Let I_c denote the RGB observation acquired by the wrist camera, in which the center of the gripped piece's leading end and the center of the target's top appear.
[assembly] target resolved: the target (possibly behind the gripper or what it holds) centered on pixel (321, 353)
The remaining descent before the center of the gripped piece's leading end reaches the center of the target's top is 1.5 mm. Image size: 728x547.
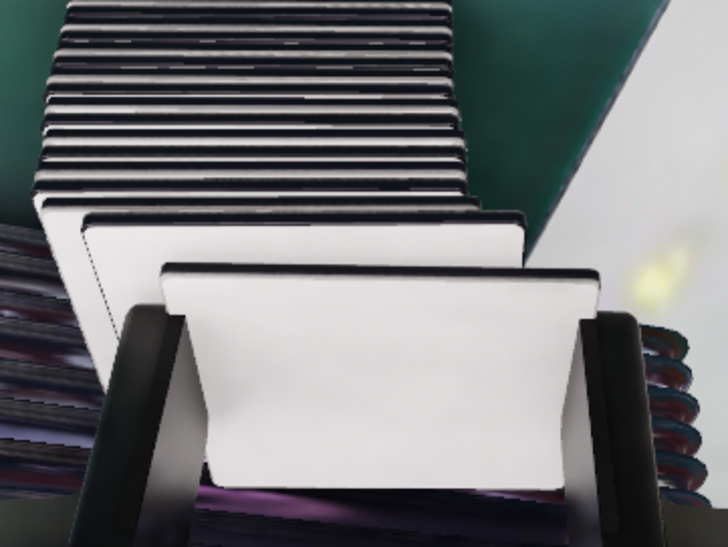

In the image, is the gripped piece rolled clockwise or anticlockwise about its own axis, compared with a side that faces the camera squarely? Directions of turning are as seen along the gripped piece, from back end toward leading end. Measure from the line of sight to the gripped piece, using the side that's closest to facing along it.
Anticlockwise

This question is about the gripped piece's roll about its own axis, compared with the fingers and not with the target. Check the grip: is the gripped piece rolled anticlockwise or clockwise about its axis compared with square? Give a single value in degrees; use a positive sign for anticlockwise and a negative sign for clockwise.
1

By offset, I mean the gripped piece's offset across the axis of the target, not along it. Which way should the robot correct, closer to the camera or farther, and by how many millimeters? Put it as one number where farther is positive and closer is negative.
-3.2 mm

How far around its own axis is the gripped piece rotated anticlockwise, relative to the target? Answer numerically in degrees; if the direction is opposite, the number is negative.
-1

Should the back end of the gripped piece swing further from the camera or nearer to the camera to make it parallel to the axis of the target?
Nearer
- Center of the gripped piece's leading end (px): (386, 381)
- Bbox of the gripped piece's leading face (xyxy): [159, 259, 601, 476]
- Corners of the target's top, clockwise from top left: (74, 224), (529, 222), (513, 453), (155, 457)
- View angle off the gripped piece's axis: 55°
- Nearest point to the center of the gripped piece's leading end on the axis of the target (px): (320, 362)
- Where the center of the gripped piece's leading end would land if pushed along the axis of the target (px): (387, 371)
